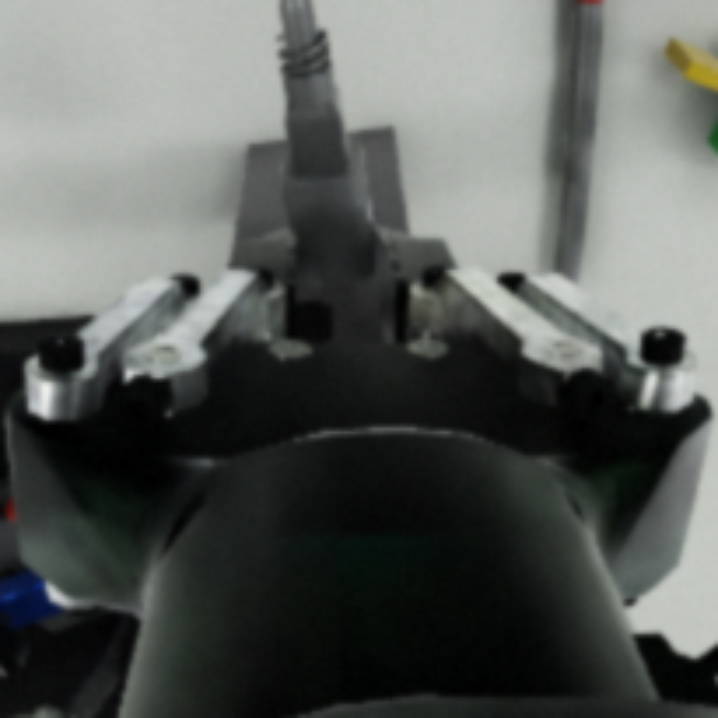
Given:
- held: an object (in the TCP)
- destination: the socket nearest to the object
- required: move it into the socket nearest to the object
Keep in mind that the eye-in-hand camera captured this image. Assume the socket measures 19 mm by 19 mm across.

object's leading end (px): (338, 261)
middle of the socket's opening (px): (292, 325)
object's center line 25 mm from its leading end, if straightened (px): (324, 169)
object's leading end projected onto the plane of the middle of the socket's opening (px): (344, 302)
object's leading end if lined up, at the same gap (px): (285, 283)
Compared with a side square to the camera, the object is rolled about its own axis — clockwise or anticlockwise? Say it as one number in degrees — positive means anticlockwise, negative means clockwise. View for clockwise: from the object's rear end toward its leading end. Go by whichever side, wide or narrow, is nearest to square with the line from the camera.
-5
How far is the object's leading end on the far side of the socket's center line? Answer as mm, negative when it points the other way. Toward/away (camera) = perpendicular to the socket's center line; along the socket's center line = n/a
5.7
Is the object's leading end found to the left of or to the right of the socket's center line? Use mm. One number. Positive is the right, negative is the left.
13.0
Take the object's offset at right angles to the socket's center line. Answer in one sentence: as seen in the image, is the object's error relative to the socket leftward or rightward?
Its error is rightward.
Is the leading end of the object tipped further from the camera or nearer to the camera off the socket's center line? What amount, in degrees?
4 degrees further
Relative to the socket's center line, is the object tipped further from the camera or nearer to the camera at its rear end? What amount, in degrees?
4 degrees nearer
